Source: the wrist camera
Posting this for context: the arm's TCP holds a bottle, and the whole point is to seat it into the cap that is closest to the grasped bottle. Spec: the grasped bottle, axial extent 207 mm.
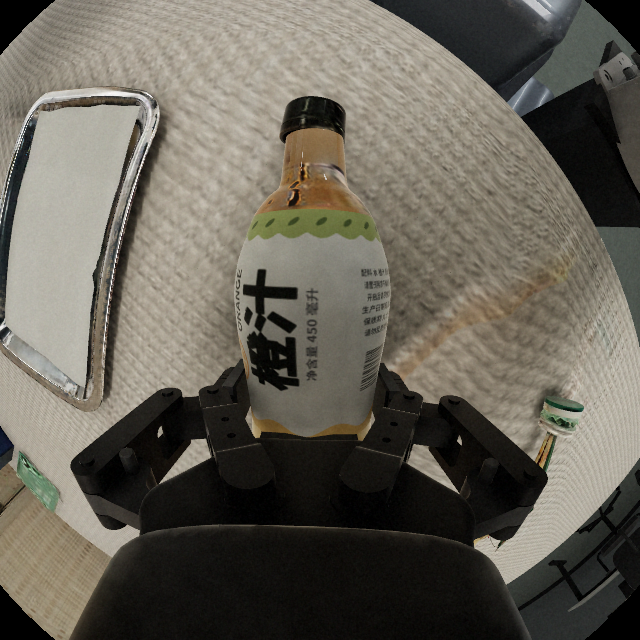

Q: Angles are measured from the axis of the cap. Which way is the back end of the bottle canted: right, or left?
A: It's canted right.
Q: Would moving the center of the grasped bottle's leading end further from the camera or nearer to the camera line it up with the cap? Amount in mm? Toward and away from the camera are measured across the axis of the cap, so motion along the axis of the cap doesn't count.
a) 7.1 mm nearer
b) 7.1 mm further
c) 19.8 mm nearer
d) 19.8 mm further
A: b
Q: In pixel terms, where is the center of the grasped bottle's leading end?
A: [314, 139]
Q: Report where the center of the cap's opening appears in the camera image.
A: [311, 140]
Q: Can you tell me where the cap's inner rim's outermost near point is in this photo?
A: [313, 129]
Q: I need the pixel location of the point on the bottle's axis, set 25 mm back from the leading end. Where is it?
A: [313, 190]
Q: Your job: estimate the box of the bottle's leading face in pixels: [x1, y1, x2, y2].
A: [286, 128, 343, 149]
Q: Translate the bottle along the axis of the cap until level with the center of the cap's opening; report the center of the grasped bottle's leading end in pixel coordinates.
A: [315, 135]
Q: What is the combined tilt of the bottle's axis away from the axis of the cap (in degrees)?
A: 6°
